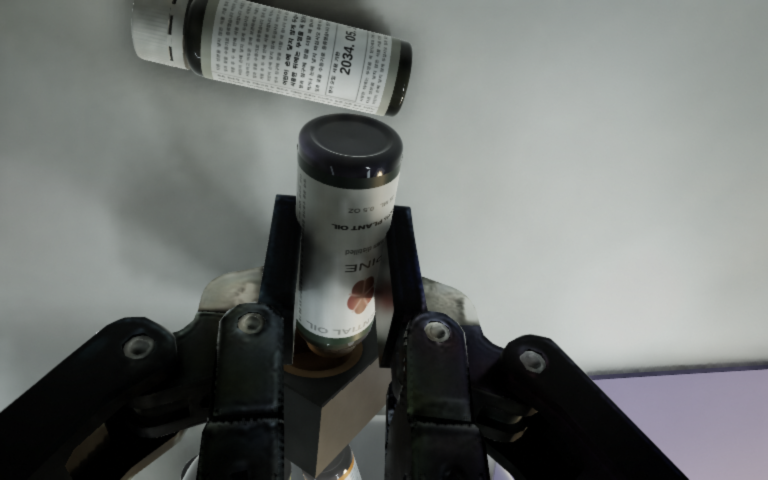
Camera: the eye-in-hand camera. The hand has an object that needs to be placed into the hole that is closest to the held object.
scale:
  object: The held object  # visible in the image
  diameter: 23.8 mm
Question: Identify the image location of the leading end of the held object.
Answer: [331, 336]
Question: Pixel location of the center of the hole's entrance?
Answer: [314, 344]
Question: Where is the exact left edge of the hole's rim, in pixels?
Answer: [275, 342]
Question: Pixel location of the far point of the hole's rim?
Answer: [317, 321]
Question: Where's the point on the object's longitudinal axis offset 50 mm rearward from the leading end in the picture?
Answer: [344, 207]
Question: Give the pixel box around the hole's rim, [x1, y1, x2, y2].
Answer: [274, 321, 353, 370]
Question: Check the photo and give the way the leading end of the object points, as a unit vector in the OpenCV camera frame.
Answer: [-0.13, 0.76, 0.63]
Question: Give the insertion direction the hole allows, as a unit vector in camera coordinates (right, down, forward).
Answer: [-0.12, 0.90, 0.43]
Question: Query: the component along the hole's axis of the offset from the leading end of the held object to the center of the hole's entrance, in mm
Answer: 3.5 mm
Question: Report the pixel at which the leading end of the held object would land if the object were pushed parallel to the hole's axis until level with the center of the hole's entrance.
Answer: [330, 345]
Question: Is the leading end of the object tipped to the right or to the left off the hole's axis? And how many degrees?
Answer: 0°
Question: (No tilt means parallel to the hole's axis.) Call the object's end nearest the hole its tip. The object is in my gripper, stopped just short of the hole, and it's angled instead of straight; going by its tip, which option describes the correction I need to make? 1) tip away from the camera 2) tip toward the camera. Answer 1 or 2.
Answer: 2
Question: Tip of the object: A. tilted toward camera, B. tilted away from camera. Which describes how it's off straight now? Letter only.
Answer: B
